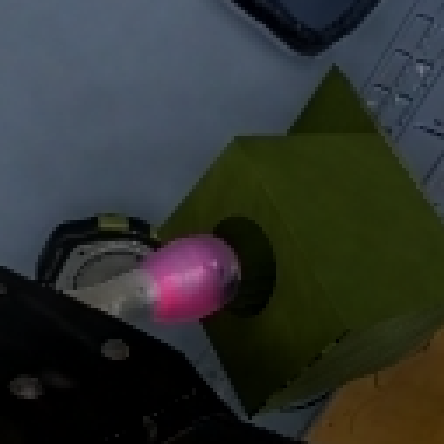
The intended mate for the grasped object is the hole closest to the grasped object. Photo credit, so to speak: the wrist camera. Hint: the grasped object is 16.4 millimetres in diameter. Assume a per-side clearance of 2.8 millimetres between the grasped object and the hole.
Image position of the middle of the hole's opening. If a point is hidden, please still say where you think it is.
(239,265)
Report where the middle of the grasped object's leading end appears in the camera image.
(226,265)
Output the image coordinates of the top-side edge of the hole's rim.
(231,215)
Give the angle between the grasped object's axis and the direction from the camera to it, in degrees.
41°
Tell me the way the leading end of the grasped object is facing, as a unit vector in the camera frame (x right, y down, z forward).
[0.58, -0.04, 0.81]
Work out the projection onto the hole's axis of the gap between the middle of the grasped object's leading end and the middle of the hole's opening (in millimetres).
3.2 mm
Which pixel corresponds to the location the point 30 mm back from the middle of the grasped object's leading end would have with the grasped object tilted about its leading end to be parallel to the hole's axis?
(112,284)
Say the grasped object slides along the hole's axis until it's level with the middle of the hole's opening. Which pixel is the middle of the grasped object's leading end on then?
(237,263)
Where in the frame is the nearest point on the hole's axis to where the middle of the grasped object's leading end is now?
(228,267)
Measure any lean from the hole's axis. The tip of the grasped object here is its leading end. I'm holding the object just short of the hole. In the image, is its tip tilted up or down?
Up
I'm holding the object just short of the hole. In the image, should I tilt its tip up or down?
Down
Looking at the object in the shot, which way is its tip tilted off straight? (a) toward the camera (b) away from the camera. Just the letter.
b
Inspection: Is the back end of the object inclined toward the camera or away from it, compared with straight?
The back end is inclined 7° toward the camera.
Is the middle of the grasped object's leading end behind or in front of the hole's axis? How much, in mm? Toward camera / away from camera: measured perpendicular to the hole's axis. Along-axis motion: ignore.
Behind, 0.6 mm
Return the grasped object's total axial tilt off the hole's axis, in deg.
9°
